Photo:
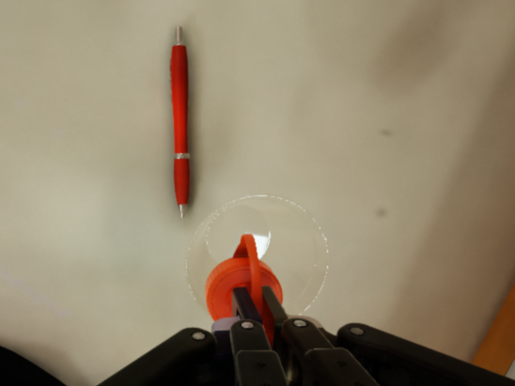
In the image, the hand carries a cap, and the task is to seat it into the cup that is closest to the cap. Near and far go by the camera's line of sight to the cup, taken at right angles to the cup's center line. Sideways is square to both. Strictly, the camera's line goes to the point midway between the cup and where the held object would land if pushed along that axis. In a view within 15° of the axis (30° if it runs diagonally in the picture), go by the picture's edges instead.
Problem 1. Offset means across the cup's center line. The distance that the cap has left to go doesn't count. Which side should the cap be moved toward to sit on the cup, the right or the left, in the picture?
right

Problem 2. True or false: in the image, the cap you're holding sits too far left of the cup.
True

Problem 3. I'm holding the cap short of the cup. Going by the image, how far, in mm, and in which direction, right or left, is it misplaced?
14.6 mm, left
